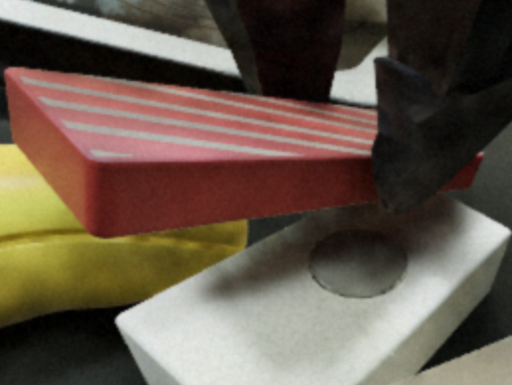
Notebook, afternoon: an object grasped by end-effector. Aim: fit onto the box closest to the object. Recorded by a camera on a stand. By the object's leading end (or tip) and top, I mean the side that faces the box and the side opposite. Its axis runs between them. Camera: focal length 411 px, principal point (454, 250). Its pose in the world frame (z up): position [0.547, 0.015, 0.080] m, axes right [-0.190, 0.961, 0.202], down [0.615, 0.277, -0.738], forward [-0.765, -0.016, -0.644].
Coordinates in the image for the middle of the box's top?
(359, 259)
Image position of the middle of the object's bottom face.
(318, 172)
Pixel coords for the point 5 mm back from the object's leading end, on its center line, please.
(324, 147)
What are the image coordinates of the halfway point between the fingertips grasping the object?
(340, 169)
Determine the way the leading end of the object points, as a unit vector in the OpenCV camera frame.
[-0.36, 0.83, 0.44]
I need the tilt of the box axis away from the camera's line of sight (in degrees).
46.6
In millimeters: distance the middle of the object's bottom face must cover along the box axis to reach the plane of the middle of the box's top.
12.5 mm
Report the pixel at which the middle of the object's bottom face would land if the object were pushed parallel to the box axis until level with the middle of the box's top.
(318, 224)
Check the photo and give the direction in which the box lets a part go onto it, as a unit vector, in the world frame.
[0.00, 0.00, -1.00]
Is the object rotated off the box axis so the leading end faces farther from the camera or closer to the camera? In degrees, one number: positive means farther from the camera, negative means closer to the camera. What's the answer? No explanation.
-10.4
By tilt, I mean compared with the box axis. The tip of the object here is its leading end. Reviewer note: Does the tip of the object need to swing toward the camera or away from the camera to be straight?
The tip needs to swing 10.4° away from the camera.
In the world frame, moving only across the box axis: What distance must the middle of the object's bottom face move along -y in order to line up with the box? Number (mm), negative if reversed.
-11.3
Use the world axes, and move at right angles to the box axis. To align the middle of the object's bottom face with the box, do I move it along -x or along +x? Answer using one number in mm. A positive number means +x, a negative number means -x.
6.5
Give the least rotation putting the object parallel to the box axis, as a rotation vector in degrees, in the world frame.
[7, 14, 0]
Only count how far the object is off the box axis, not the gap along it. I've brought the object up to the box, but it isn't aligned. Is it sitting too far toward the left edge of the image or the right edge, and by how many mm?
The left edge, 8.1 mm
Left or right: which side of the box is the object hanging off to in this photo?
left
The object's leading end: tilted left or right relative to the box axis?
left
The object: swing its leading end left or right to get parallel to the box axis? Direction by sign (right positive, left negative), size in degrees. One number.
11.7
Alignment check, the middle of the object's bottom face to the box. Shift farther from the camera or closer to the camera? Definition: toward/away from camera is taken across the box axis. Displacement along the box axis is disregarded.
closer
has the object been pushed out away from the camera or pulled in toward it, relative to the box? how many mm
pushed out away from the camera, 10.3 mm
